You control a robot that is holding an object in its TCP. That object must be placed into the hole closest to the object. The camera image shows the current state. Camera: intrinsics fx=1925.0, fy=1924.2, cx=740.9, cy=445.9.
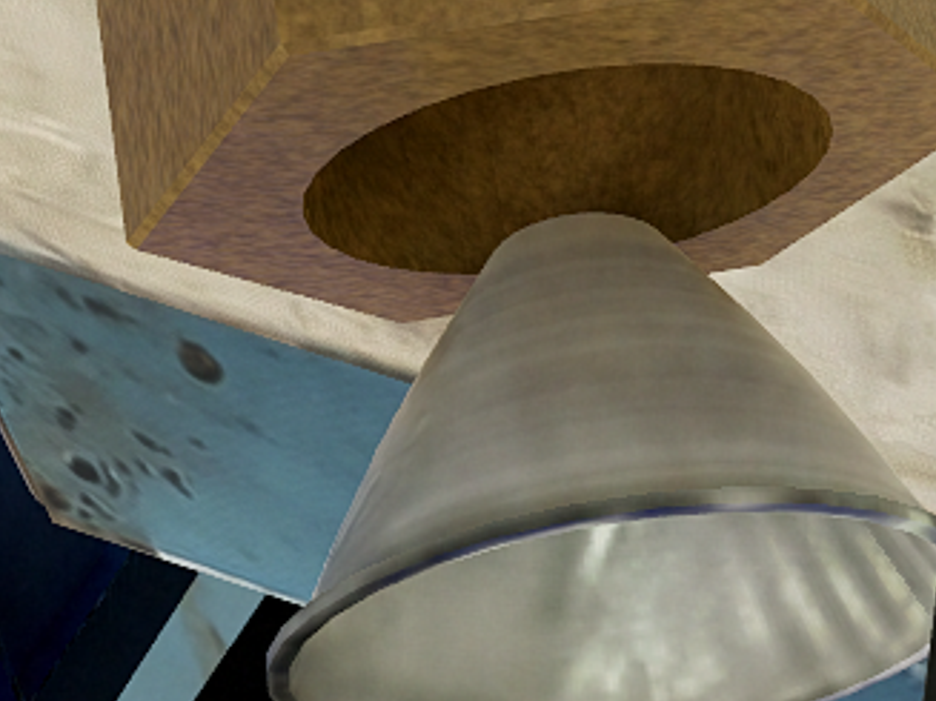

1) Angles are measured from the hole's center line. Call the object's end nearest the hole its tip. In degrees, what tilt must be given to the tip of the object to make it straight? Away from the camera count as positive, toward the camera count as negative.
-12°
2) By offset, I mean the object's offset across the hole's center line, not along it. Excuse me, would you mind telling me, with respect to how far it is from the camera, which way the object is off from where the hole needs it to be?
Too far from the camera
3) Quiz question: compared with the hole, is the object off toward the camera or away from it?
Away from it
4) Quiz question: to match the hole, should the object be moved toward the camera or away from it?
Toward it
